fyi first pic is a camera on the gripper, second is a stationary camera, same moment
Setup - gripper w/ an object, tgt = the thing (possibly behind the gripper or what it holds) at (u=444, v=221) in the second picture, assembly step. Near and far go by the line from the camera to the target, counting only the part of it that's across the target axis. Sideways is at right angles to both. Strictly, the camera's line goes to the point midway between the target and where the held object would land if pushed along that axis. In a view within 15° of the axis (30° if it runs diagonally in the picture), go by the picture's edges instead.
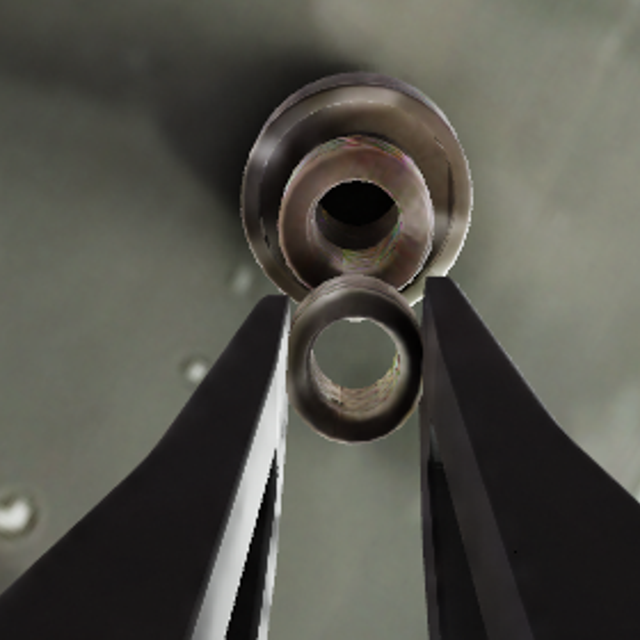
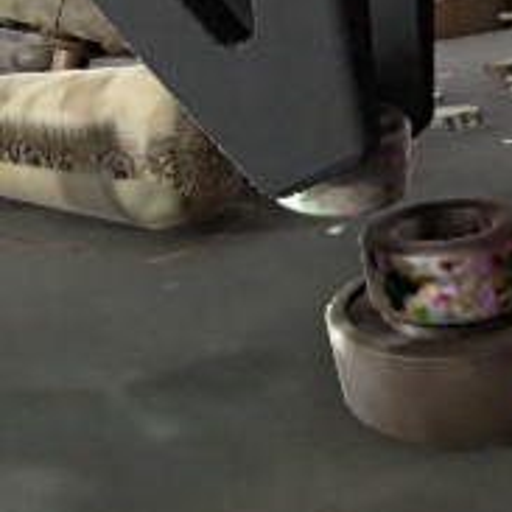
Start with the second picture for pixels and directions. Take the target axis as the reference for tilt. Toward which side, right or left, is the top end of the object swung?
right
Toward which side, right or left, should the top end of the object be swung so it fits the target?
left
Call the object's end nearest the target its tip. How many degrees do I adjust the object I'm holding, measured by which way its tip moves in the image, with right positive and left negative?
7°
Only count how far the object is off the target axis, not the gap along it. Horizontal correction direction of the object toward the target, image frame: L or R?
R
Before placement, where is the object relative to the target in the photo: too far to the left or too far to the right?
It's too far to the left.
